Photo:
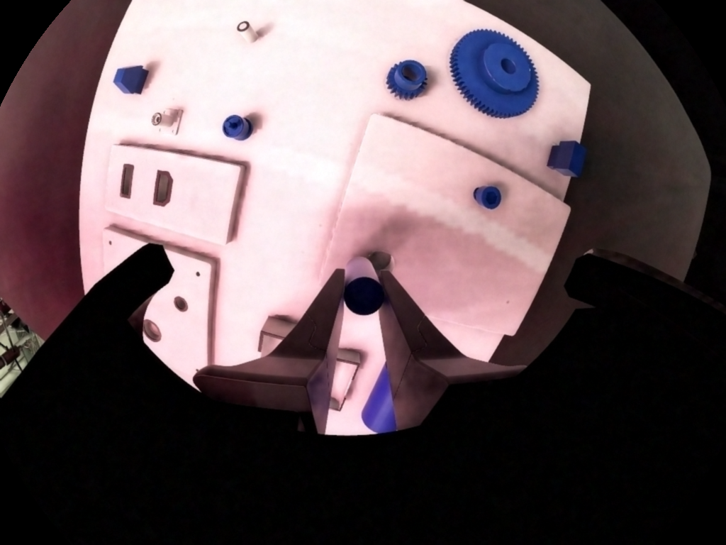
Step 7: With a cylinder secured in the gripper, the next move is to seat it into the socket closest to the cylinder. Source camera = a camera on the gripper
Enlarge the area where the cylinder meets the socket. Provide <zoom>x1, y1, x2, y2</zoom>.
<zoom>310, 220, 420, 330</zoom>
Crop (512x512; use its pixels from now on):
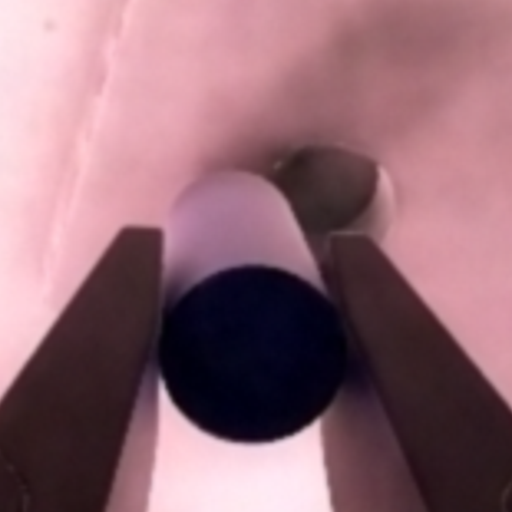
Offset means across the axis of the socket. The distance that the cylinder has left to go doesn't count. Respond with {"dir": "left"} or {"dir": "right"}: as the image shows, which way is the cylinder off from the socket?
{"dir": "left"}
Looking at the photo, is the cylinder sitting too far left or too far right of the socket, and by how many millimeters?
Too far left, 12.5 mm
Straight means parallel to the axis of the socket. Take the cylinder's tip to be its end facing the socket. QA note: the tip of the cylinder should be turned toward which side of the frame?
Right
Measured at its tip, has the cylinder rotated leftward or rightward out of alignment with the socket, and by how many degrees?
Leftward, 2°
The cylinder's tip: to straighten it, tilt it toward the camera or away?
Toward, by 8°.
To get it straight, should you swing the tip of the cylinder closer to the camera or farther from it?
closer
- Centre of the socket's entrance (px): (327, 208)
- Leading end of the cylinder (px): (230, 234)
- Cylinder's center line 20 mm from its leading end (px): (236, 273)
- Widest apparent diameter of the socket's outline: 134 px
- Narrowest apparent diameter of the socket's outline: 125 px
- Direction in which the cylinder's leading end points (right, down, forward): [-0.05, -0.21, 0.98]
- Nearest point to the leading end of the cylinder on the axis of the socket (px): (331, 220)
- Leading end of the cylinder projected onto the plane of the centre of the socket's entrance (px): (228, 221)
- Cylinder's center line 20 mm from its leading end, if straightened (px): (235, 298)
